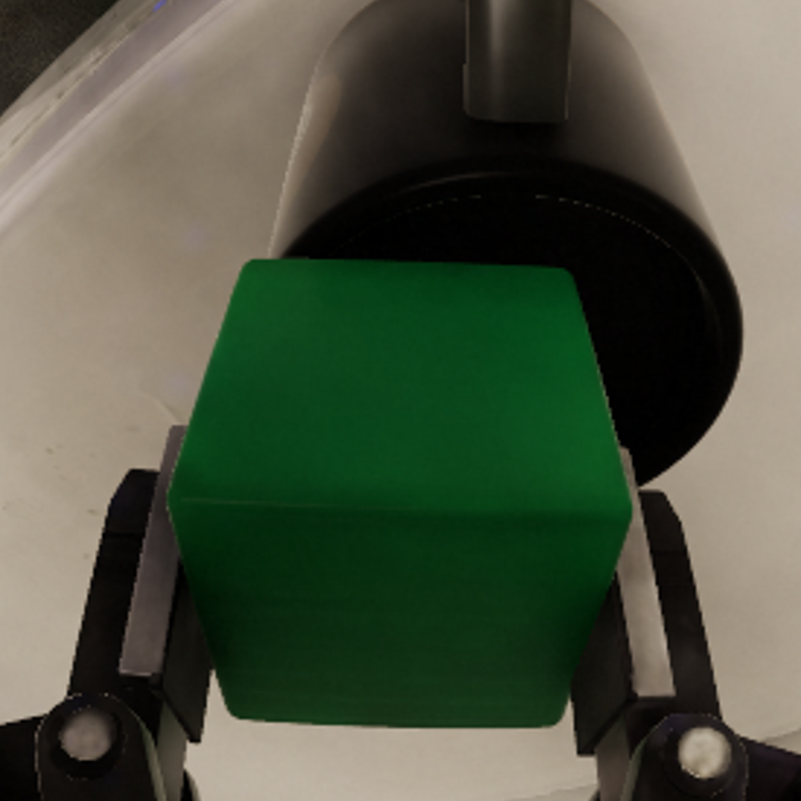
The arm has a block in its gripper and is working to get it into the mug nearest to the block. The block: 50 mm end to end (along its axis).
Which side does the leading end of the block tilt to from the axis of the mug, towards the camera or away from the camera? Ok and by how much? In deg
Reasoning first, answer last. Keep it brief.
If it were straight, the block would be seen about 46° from end-on
It's seen about 39° from end-on
Its back end leans 46 - 39 = 7° towards the camera, so its leading end points away from the camera
So: 7° away
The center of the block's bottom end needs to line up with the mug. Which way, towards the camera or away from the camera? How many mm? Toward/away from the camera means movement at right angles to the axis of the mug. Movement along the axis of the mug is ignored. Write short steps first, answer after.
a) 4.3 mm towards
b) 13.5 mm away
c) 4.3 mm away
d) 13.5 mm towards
Leading end at (404, 386), mug at (500, 388)
Gap along the axis ≈ 3.6 mm
Pushed straight in, it lands at (404, 371)
Its miss has a component of 17.9 px towards the camera
Scale that way ≈ 4.12 px/mm
Offset = 17.9 / 4.12 = 4.3 mm
So: c
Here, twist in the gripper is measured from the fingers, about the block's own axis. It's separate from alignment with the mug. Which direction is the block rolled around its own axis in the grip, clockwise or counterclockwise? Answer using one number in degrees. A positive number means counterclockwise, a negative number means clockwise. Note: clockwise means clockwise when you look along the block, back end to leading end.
1
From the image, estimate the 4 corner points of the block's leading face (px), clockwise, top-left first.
(242, 253), (573, 263), (533, 492), (268, 484)
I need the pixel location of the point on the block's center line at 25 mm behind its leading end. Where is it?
(401, 497)
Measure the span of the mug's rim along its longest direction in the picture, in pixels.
448
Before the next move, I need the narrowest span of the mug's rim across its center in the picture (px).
320
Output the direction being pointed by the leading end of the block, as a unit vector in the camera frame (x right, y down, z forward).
[0.00, -0.63, 0.78]
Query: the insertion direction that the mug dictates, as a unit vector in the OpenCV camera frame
[0.02, -0.72, 0.70]
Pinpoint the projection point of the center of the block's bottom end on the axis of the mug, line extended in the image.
(501, 403)
